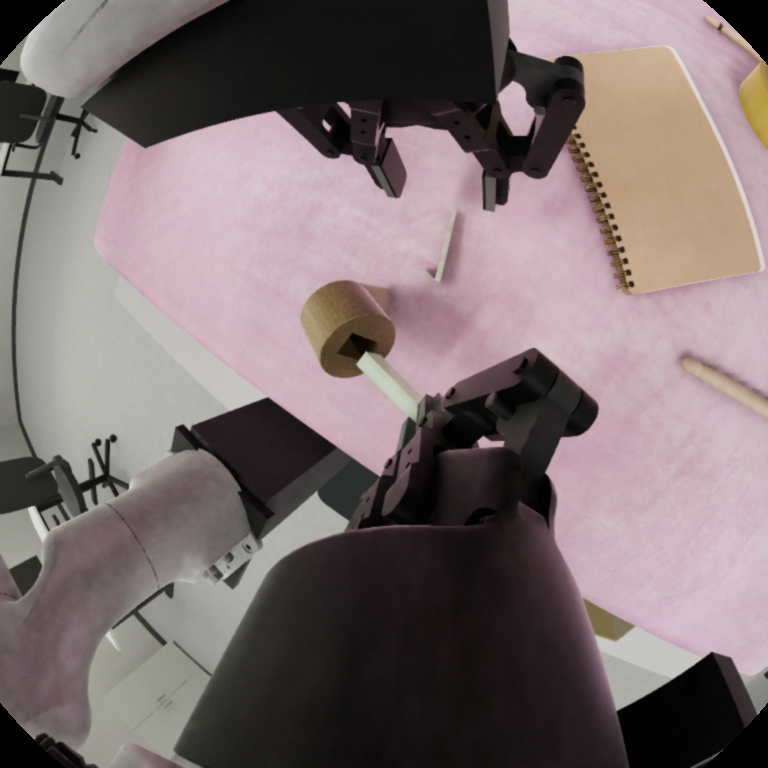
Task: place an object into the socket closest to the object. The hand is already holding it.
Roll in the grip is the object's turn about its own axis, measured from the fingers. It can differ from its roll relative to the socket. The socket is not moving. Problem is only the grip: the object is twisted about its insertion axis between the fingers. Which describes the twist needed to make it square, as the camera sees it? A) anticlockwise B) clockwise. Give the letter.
A

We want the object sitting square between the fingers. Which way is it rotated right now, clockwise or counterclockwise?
Right now it's rotated clockwise, by 5°.

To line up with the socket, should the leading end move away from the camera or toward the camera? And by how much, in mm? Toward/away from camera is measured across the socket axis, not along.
Toward, 6 mm

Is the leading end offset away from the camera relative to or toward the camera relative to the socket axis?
Away

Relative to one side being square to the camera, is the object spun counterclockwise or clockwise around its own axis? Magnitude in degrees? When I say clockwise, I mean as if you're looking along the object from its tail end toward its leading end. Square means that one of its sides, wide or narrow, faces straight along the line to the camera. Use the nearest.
Counterclockwise, 14°

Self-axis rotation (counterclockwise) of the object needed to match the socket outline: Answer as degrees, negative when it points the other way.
5

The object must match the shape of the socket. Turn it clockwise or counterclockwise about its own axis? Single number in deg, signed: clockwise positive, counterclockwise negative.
-5

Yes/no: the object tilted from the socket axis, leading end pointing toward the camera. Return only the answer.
Yes

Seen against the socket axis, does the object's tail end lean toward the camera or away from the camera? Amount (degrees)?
Away, 13°
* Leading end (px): [368, 359]
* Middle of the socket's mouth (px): [359, 348]
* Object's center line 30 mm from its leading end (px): [404, 392]
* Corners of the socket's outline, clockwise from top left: [352, 333], [380, 343], [365, 362], [336, 353]
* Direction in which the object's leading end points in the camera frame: [-0.68, -0.65, 0.34]
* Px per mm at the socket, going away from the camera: 1.1
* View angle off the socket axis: 50°
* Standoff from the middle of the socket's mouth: 6 mm
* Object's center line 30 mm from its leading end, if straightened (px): [392, 396]
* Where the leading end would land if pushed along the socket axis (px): [364, 353]
